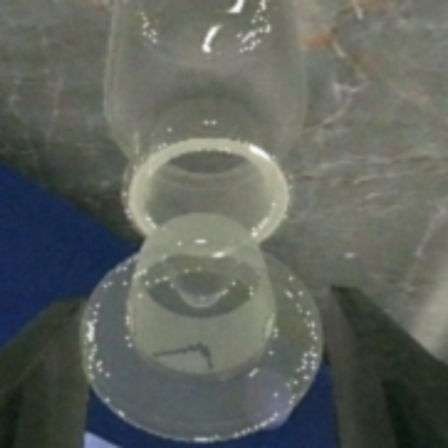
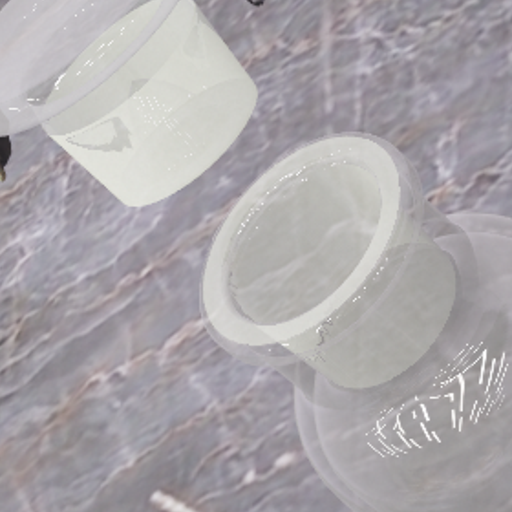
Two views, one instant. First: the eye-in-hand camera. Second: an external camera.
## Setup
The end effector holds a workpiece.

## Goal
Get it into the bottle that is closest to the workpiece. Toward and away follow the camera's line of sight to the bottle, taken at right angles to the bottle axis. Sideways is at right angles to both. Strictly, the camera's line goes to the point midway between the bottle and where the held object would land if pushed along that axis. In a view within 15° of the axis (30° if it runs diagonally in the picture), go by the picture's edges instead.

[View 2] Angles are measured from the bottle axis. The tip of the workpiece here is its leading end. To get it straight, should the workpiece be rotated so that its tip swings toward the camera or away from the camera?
Away from the camera

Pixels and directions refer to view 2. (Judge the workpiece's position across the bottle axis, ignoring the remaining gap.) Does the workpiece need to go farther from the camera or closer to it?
Closer to the camera, by 3 mm.

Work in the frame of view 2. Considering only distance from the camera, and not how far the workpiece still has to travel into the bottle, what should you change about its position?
Move it closer to the camera

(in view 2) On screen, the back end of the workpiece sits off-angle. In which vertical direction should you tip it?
Down

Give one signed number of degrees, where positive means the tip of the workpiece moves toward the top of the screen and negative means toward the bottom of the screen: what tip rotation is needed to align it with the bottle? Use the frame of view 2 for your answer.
6.2

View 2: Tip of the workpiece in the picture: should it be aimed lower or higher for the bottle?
higher
